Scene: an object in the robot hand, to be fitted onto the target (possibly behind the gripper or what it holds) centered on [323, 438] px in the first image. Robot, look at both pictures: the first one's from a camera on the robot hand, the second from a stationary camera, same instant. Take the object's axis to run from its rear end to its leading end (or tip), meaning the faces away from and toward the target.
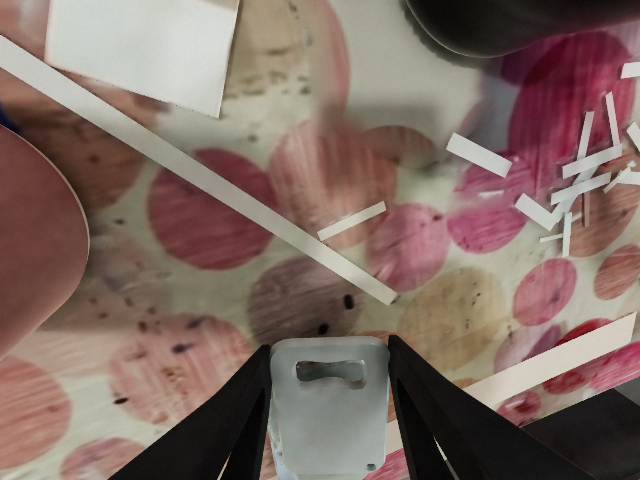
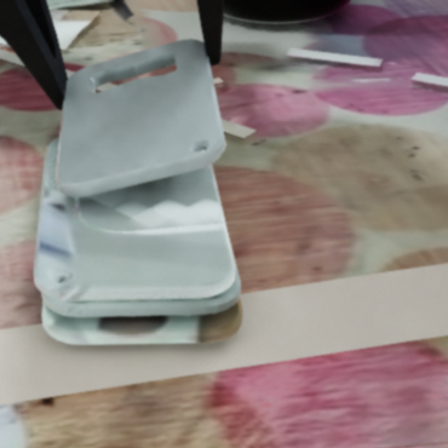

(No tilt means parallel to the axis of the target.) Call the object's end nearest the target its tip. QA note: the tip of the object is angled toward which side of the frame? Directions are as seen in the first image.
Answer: Right

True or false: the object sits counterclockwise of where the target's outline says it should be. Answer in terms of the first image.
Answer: False.

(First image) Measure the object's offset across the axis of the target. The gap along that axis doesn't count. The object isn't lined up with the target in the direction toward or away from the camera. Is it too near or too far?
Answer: Too near

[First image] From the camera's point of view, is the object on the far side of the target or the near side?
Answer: The near side

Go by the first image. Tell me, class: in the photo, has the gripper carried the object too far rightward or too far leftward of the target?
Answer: It has carried it too far rightward.

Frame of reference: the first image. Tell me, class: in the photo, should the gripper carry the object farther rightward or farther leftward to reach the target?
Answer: It should carry it farther leftward.
